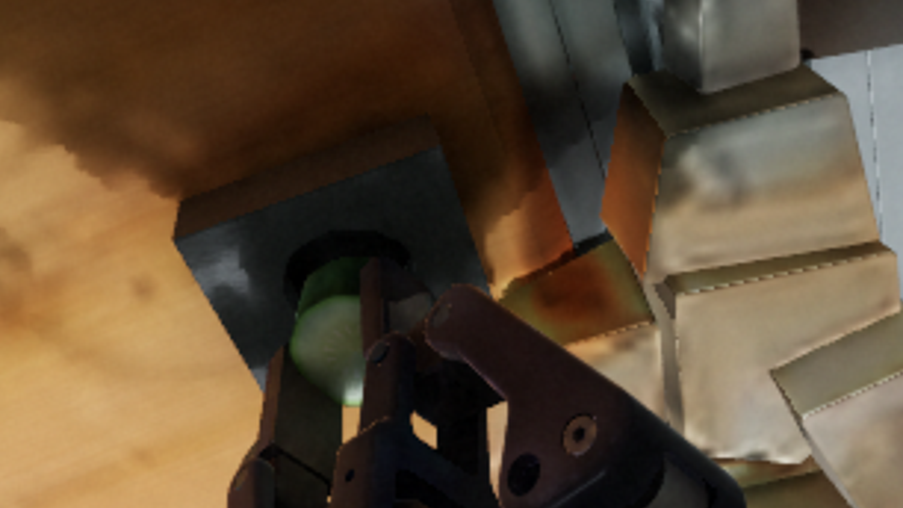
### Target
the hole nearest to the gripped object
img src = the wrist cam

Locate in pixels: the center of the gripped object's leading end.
[359, 310]
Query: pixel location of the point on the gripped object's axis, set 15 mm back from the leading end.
[355, 340]
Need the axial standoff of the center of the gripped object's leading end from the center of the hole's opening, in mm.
7 mm
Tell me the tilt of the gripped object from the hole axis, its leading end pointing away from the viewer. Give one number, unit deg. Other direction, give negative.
11
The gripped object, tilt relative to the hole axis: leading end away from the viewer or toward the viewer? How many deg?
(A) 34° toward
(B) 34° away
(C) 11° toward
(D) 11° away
D
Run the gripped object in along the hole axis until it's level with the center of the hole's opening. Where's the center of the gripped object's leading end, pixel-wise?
[356, 295]
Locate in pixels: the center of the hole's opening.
[349, 282]
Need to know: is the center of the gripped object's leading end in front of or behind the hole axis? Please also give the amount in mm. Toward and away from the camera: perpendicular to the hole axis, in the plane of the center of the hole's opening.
Behind, 5 mm
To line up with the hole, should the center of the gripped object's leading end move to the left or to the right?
Left
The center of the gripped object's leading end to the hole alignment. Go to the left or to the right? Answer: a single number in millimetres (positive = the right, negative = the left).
-2
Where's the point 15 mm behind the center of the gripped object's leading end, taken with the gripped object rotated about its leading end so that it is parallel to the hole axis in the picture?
[364, 347]
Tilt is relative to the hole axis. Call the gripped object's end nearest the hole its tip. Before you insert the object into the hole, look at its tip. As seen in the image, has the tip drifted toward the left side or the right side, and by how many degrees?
The right side, 8 degrees
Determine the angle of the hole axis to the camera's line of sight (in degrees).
40°
